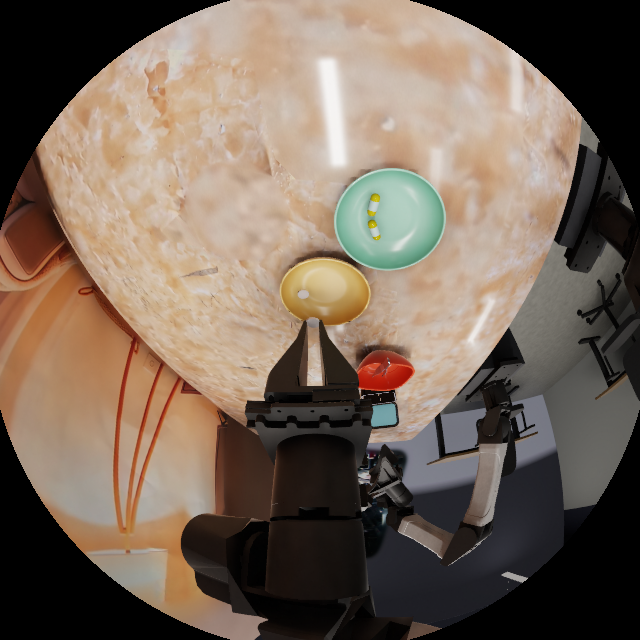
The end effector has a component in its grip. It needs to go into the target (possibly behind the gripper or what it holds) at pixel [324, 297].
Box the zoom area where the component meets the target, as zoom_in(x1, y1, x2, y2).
zoom_in(230, 180, 450, 400)
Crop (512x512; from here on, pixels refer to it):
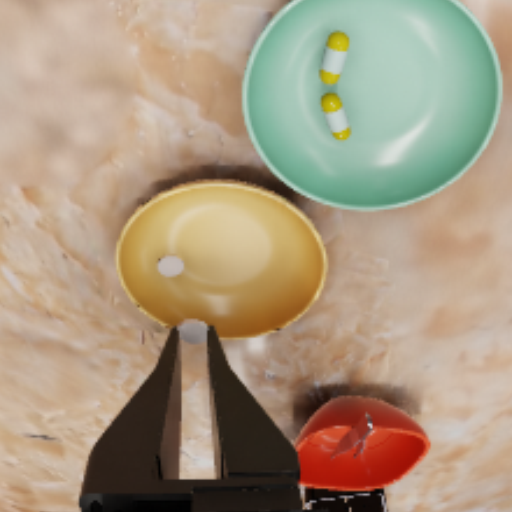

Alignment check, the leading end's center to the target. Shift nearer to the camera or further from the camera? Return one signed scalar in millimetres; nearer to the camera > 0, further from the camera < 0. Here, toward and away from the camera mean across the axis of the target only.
-11

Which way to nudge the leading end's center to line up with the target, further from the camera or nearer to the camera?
Further

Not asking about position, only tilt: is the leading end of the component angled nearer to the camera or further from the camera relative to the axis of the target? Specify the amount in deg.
Can't tell exactly from this view: somewhere between 6° nearer and 23° further. I'd look again from closer, or from another side.

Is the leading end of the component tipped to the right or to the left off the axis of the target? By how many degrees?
Hard to tell from this view: somewhere between 3° left and 26° right. I'd look again from closer, or from another side.

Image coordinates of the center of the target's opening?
(220, 272)

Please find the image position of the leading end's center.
(193, 326)

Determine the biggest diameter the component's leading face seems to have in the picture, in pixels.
33 px

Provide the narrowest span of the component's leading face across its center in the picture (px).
21 px

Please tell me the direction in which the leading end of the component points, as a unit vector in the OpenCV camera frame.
[0.08, -0.77, 0.63]

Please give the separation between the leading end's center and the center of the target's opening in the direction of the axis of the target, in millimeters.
44 mm

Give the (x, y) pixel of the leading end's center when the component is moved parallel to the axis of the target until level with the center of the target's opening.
(202, 253)
